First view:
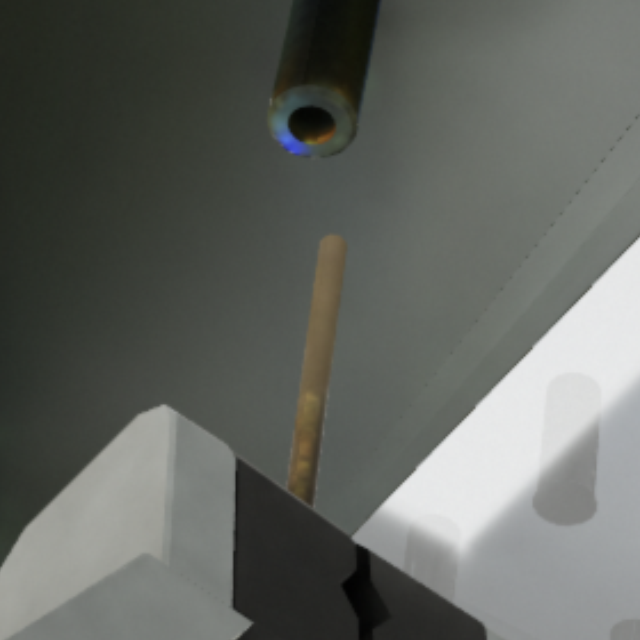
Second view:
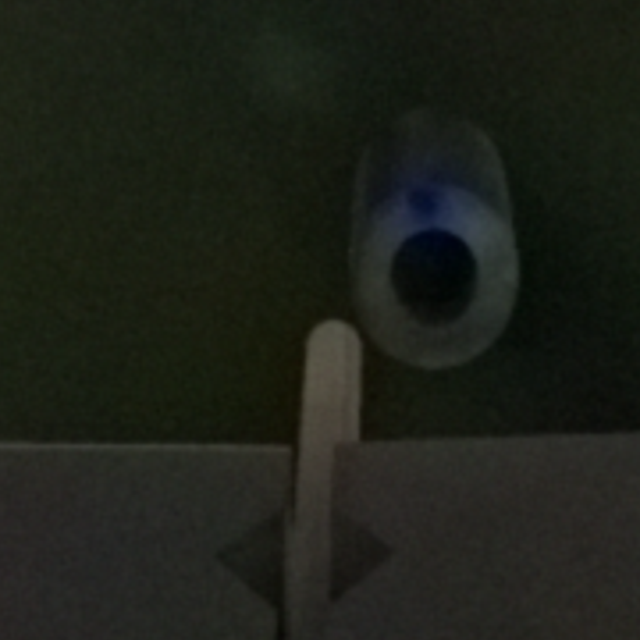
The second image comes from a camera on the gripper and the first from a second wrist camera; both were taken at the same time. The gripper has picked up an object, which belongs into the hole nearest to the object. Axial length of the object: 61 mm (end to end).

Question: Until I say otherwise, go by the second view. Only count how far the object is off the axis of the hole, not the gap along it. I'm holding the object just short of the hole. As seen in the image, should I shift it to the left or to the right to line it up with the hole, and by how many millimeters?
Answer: To the right, 3.8 mm

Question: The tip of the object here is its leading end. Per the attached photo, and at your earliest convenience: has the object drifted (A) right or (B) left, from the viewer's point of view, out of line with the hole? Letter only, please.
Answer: B

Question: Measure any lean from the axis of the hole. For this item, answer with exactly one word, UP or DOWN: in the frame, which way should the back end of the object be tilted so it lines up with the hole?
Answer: UP

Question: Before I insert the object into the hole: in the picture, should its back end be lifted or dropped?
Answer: Lifted
